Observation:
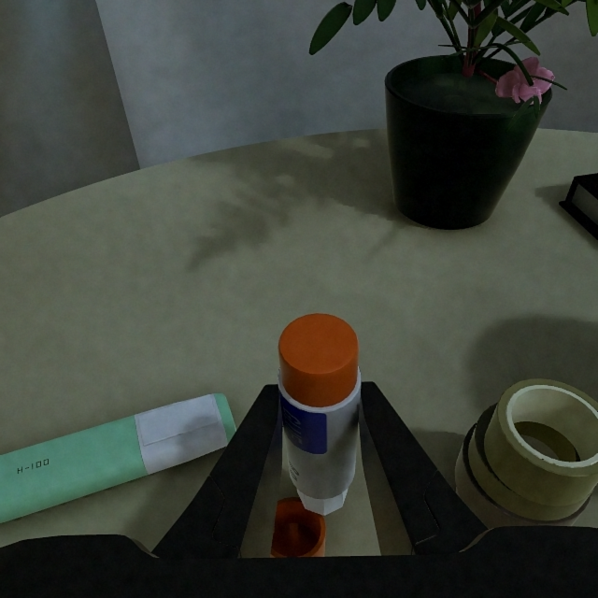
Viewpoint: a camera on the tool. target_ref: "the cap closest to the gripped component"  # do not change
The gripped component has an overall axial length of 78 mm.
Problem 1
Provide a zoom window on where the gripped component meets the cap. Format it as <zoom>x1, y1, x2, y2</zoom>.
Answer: <zoom>240, 358, 480, 598</zoom>
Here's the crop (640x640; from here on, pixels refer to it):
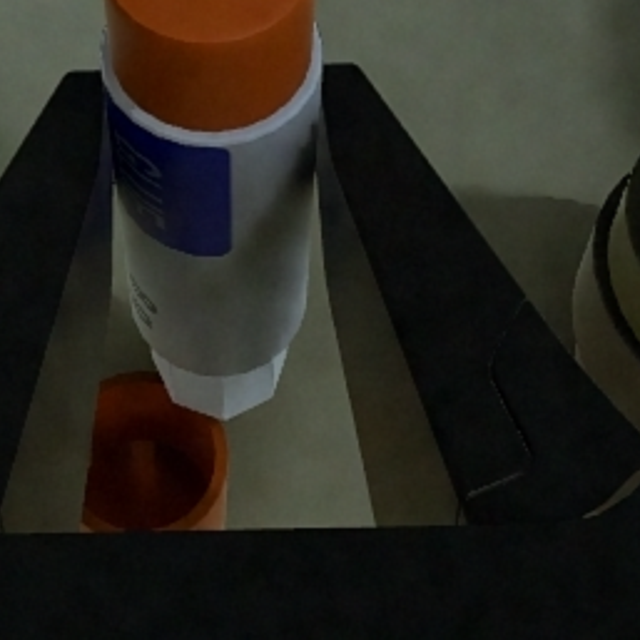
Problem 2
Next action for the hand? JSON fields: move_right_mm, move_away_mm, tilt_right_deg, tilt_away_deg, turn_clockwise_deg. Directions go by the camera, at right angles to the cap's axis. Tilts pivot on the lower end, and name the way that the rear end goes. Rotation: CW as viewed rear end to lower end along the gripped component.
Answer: {"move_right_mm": -9.8, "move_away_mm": -10.1, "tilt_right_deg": 2, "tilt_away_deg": 3, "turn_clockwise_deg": 0}
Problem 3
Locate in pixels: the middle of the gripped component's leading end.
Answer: [219, 352]
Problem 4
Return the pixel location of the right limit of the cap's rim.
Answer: [216, 453]
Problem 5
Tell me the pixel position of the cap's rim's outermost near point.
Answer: [139, 532]
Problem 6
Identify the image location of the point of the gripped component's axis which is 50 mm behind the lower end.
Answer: [213, 135]
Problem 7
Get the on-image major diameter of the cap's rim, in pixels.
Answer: 151 px
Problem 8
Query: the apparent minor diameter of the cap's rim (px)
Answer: 147 px
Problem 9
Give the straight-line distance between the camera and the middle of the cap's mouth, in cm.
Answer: 18.8 cm
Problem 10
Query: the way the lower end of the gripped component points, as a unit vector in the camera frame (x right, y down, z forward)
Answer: [0.04, 0.69, 0.72]
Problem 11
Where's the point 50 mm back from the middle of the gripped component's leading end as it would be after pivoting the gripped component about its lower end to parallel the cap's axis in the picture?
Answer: [228, 110]
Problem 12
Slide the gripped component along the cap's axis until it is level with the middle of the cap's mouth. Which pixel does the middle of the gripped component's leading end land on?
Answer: [218, 374]
